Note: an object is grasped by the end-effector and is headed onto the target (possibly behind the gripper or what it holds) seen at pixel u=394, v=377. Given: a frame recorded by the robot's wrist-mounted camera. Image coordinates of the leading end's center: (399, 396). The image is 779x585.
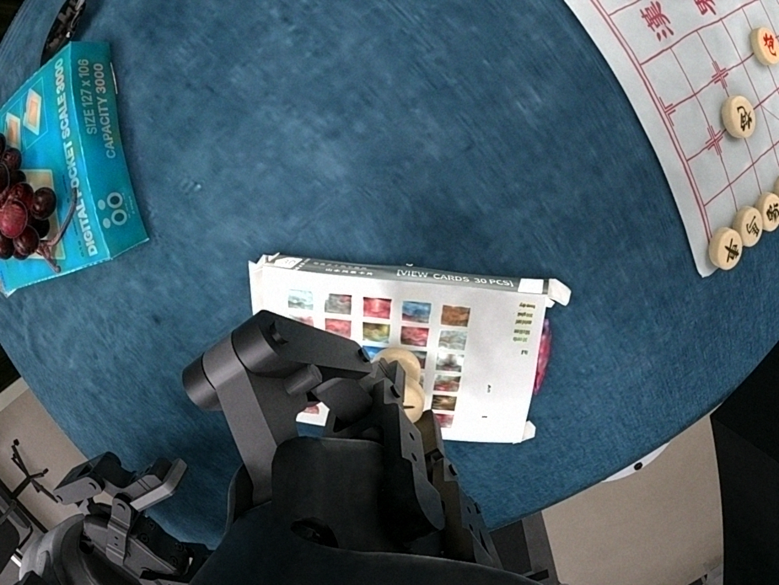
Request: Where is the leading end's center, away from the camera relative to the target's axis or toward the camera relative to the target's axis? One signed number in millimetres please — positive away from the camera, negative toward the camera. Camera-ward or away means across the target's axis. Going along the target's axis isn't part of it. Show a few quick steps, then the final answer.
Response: Leading end at (399, 396), target at (394, 377)
Gap along the axis ≈ 6.6 mm
Pushed straight on, it lands at (400, 388)
Its miss has a component of 9.9 px away from the camera
Scale that way ≈ 1.63 px/mm
Offset = 9.9 / 1.63 = 6.1 mm
So: 6.1

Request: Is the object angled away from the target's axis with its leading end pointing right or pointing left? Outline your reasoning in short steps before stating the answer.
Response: Leading end at (399, 396)
10 mm back along its center line: (395, 406)
If it were straight, that would be at (398, 408)
The difference has a component of 3.0 px left
At about 2.16 px/mm, that's 3.0 / 2.16 = 1.4 mm
Its rear end leans asin(1.4 / 10) = 8° that way, so its leading end points right
So: right

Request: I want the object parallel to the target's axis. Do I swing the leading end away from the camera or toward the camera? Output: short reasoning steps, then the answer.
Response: Leading end at (399, 396)
10 mm back along its center line: (395, 406)
If it were straight, that would be at (398, 408)
The difference has a component of 1.8 px toward the camera
At about 1.66 px/mm, that's 1.8 / 1.66 = 1.1 mm
Its rear end leans asin(1.1 / 10) = 6° that way, so its leading end points away from the camera
So: toward

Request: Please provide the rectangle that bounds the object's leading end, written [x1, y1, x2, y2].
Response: [374, 373, 425, 417]

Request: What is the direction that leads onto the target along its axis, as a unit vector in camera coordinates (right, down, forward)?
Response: [0.08, -0.36, 0.93]

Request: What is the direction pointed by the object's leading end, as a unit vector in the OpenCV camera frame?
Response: [0.21, -0.24, 0.95]

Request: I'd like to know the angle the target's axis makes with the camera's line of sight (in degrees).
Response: 34 degrees

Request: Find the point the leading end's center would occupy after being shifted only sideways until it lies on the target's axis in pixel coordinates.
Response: (393, 385)
